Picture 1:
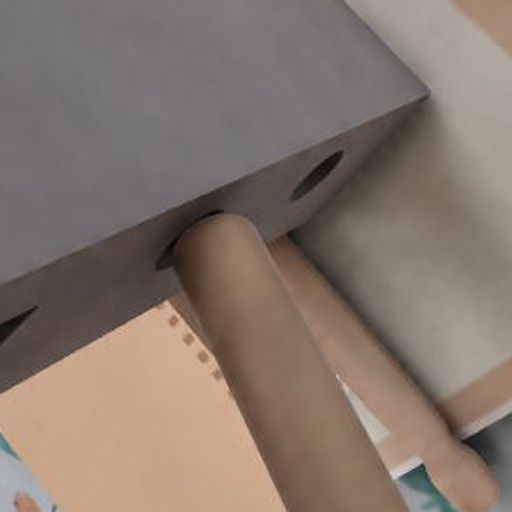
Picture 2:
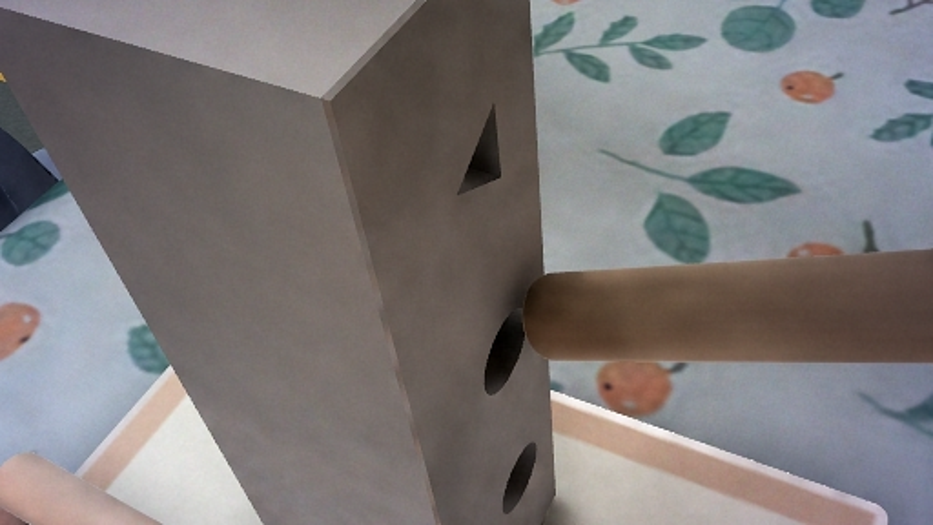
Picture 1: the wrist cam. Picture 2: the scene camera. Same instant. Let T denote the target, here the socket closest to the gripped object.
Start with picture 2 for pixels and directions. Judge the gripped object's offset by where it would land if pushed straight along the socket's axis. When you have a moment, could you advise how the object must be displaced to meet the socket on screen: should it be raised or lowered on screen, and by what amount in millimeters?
Lowered, 8.1 mm
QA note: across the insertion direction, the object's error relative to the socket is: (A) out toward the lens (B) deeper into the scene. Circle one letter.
B
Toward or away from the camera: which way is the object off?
Away from the camera
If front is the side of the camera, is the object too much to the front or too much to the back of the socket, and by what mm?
Too much to the back, 1.1 mm.
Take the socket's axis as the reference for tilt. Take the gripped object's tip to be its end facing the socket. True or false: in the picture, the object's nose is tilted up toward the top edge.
False
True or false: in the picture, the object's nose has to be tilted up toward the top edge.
True
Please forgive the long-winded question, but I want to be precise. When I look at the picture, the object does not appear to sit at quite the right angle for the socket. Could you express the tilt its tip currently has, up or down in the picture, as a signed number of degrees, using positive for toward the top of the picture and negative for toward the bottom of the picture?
-17°
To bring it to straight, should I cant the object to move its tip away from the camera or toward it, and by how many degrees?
Tip toward the camera, 18°
